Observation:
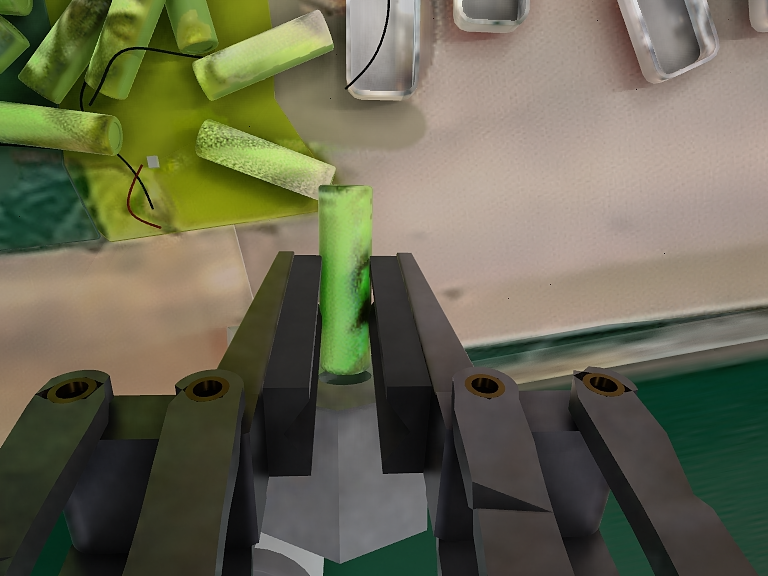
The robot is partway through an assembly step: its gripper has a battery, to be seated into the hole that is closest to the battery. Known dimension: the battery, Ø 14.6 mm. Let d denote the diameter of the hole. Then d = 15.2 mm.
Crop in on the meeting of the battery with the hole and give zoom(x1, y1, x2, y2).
zoom(270, 190, 500, 420)
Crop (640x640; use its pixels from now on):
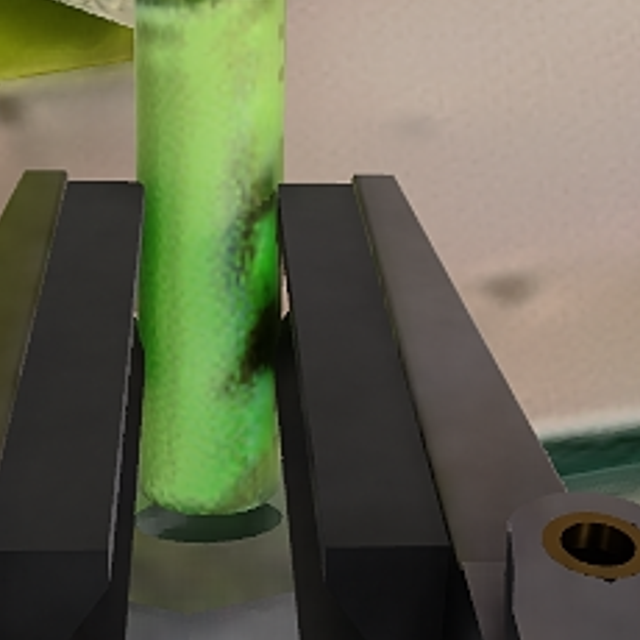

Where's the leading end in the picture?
[209, 490]

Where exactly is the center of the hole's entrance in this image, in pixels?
[207, 517]

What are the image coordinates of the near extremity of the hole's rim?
[208, 543]

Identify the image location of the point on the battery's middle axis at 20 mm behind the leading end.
[210, 306]

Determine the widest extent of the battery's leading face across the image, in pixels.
141

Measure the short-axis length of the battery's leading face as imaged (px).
52

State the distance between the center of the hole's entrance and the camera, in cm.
14.8 cm

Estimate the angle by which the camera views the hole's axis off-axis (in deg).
72

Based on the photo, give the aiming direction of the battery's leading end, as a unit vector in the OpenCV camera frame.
[-0.02, 0.98, 0.22]

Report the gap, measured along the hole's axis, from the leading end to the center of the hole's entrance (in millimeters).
1.6

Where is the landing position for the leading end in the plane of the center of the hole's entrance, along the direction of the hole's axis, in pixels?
[209, 505]

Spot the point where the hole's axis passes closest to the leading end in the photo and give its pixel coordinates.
[207, 502]

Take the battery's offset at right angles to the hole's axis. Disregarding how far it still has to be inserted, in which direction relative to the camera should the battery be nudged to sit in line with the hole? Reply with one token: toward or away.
toward

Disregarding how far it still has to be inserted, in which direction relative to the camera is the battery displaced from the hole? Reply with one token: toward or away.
away

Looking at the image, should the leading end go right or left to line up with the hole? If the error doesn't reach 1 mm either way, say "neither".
neither

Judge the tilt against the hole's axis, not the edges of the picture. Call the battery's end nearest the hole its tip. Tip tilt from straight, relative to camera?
4° away from the camera.

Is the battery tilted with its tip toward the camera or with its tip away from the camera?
It's tilted 4° with its tip away from the camera.
